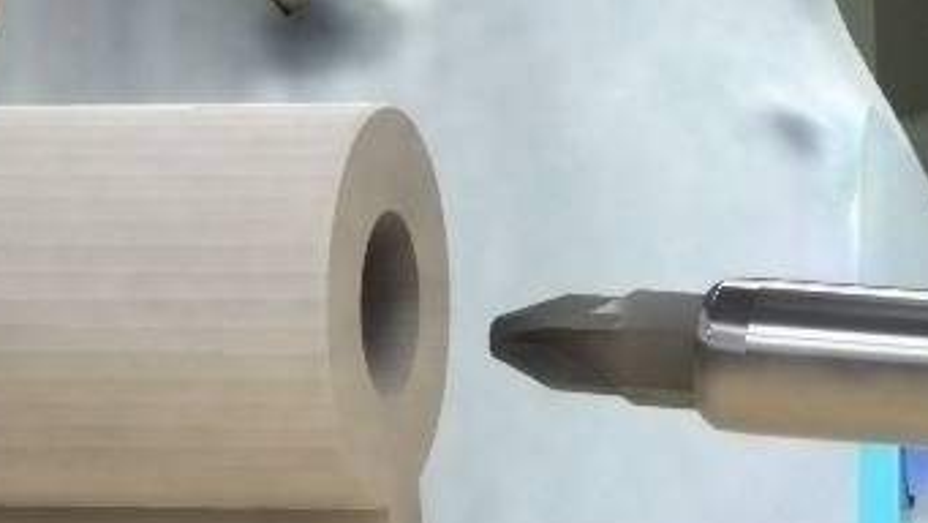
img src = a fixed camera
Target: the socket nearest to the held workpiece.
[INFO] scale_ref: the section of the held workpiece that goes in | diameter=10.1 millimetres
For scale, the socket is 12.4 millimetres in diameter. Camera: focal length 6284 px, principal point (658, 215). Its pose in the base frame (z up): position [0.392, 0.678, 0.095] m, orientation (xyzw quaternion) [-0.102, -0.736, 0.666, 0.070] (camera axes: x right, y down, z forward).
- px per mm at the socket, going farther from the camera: 4.8
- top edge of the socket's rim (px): (390, 209)
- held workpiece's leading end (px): (493, 336)
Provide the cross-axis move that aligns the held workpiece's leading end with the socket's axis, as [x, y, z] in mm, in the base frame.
[-0.1, -0.2, 2.0]
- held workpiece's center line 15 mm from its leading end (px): (719, 354)
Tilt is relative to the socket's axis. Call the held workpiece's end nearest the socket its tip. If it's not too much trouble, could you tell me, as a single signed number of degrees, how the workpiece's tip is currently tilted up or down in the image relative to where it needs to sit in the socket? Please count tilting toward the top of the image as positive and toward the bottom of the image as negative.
+4°
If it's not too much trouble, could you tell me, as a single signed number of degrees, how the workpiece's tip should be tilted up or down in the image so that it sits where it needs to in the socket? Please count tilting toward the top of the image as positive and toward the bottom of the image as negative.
-4°
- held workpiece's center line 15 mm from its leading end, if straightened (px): (718, 337)
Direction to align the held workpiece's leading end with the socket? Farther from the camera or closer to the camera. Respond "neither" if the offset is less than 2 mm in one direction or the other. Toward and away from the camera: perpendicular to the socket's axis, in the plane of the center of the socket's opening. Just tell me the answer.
neither
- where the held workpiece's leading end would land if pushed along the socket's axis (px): (390, 336)
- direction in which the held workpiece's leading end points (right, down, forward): [-0.97, -0.07, 0.24]
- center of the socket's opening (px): (390, 305)
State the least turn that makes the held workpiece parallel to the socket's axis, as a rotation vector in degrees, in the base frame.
[2, 4, -1]
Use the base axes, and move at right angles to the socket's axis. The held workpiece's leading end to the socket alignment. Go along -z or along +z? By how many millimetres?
2.0 mm +z
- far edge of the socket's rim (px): (419, 305)
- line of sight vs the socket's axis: 72 deg
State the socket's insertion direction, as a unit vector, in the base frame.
[0.87, -0.49, 0.00]
